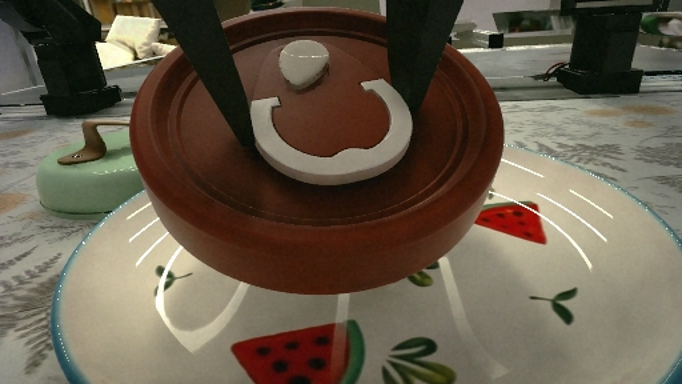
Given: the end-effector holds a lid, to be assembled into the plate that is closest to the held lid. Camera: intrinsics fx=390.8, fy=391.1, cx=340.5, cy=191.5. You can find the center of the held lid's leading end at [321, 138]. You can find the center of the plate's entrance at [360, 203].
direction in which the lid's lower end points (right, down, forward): [-0.04, 0.62, 0.78]
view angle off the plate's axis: 63.9°
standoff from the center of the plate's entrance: 28.1 mm
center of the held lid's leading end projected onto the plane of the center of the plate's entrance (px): [327, 209]
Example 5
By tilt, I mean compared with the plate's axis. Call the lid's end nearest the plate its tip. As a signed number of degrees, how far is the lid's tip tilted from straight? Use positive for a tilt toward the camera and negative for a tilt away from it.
-27.3°
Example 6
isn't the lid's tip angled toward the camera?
no
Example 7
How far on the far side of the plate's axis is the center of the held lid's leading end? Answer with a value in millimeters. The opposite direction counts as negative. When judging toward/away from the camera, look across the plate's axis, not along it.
-3.6
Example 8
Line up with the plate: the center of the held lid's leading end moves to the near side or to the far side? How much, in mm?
3.6 mm to the far side
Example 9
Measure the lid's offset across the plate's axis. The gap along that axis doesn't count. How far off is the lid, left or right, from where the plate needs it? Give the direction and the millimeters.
13.2 mm left
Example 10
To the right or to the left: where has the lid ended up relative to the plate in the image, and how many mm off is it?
To the left, 13.2 mm
